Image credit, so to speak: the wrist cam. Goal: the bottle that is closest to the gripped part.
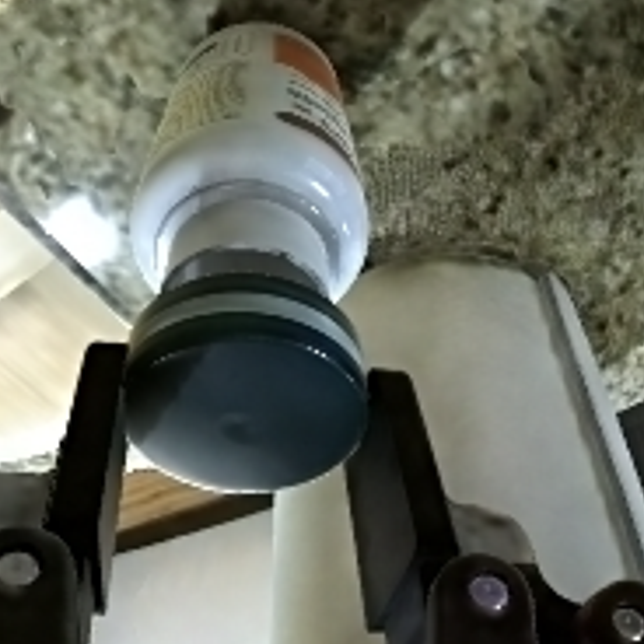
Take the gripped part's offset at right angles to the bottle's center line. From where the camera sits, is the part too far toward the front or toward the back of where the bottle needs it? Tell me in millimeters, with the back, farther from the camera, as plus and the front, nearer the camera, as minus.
+2 mm
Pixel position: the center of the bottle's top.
(244, 314)
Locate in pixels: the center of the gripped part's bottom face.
(244, 365)
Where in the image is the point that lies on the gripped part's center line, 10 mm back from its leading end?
(242, 410)
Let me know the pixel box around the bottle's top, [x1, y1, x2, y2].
[156, 243, 331, 374]
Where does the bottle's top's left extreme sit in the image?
(156, 309)
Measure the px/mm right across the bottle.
5.5
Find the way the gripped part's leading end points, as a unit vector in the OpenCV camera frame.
[0.03, -0.65, 0.76]
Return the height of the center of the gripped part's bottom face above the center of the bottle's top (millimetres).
11 mm
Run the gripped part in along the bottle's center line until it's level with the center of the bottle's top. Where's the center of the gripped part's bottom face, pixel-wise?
(246, 321)
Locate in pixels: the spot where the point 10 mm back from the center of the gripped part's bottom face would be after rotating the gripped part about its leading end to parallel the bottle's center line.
(241, 410)
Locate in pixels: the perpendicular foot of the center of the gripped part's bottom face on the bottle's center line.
(241, 358)
